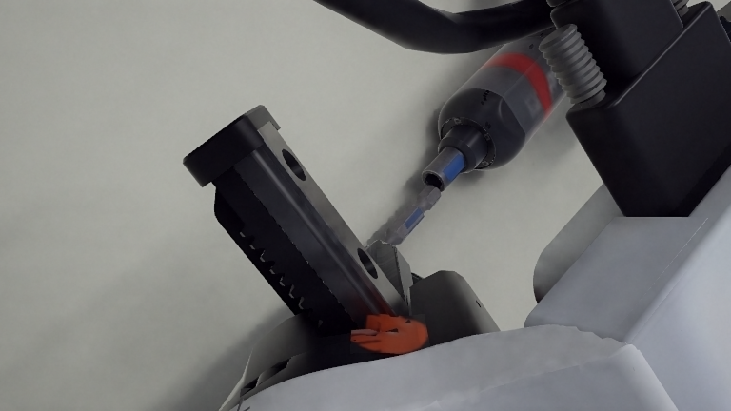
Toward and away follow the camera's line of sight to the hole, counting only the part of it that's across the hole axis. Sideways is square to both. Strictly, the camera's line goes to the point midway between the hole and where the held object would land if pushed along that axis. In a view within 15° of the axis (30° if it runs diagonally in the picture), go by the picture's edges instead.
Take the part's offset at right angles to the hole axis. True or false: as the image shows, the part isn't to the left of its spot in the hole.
True

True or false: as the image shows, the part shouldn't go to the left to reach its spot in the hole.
False

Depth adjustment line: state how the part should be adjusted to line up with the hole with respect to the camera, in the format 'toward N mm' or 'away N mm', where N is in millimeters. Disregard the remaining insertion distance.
toward 1.6 mm
